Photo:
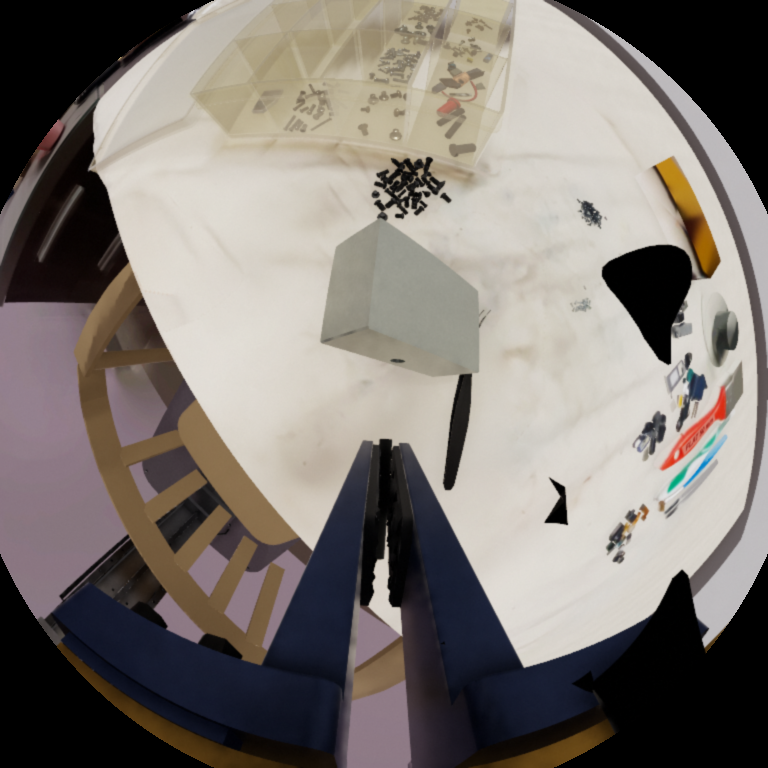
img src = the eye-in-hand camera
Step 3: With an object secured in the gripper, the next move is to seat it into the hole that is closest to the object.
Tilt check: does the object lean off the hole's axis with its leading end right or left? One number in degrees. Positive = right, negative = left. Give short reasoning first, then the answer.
Leading end at x=385, y=439
30 mm back along its center line: x=380, y=519
If it were straight, that would be at x=379, y=517
The difference has a component of 1.4 px right
At about 2.72 px/mm, that's 1.4 / 2.72 = 0.5 mm
Its tail end leans asin(0.5 / 30) = 1° that way, so its leading end points left
=> -1

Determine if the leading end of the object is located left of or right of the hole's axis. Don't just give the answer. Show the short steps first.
Leading end at x=385, y=439, hole at x=397, y=360
Gap along the axis ≈ 29.6 mm
Pushed straight in, it lands at x=392, y=360
Its miss has a component of 5.5 px left
Scale that way ≈ 2.64 px/mm
Offset = 5.5 / 2.64 = 2.1 mm
=> Left

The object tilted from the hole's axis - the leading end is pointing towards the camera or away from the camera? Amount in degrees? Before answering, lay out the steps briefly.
If it were straight, the object would be seen about 92° from end-on
It's seen about 86° from end-on
Its tail end leans 92 - 86 = 6° towards the camera, so its leading end points away from the camera
=> Away, 6°

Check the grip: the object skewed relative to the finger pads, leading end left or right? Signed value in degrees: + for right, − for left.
0
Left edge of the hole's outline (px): x=390, y=360
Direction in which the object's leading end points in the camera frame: [0.07, -0.97, 0.25]
